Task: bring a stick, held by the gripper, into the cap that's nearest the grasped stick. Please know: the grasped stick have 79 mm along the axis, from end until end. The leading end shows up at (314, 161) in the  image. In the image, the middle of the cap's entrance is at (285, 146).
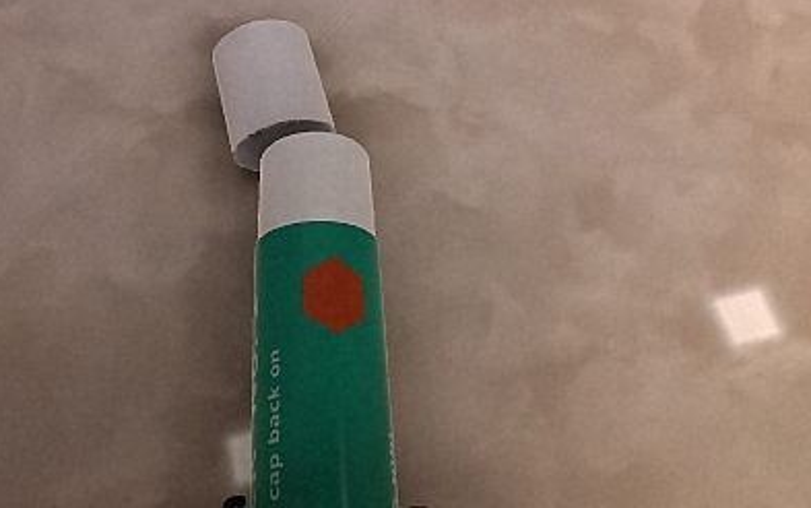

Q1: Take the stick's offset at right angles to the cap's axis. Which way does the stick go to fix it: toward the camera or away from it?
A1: Away from the camera, 11.3 mm.
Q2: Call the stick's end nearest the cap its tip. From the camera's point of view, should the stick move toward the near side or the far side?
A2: Toward the far side.
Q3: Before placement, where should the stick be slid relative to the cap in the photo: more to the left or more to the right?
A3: It should be slid more to the left.
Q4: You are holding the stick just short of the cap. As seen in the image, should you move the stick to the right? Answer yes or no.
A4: No
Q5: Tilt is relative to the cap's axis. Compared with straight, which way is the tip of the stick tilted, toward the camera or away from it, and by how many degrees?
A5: Away from the camera, 8.3°
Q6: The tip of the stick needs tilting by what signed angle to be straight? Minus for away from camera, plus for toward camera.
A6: +8.3°
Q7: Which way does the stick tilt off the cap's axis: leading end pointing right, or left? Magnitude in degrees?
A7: right, 11.7°
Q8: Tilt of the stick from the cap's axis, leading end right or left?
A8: right
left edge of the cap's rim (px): (236, 159)
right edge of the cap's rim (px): (333, 133)
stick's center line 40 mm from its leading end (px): (321, 408)
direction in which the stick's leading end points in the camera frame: [-0.03, -0.86, 0.52]
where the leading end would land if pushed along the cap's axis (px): (301, 111)
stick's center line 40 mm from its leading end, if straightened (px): (381, 406)
